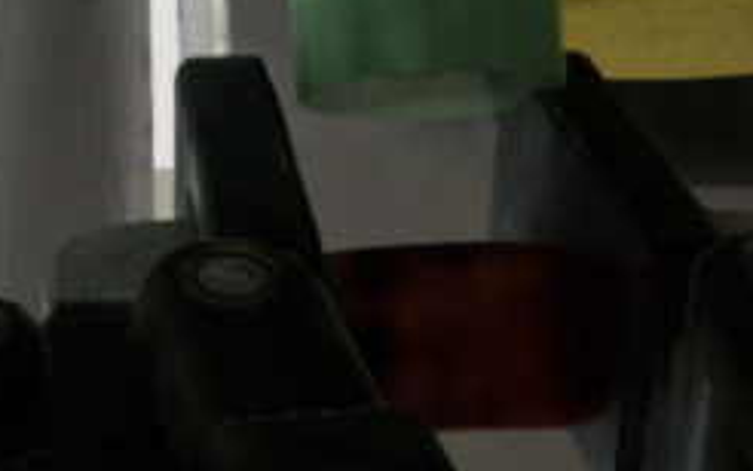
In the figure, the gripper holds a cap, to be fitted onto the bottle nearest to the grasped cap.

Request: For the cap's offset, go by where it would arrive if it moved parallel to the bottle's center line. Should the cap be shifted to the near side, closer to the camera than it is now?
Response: No
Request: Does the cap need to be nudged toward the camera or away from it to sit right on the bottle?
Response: Away from it
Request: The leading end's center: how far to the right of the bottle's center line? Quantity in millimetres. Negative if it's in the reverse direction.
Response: -2
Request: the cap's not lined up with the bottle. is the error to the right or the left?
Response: to the left
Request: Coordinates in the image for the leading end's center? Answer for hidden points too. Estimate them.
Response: (413, 259)
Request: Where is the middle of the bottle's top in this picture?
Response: (430, 98)
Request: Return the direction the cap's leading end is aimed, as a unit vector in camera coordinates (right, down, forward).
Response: [-0.03, -0.97, 0.23]
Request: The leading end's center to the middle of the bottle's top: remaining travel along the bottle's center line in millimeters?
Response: 14 mm
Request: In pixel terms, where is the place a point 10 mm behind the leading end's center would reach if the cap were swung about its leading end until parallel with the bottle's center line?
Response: (421, 389)
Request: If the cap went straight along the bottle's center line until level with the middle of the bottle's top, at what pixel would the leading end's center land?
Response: (402, 88)
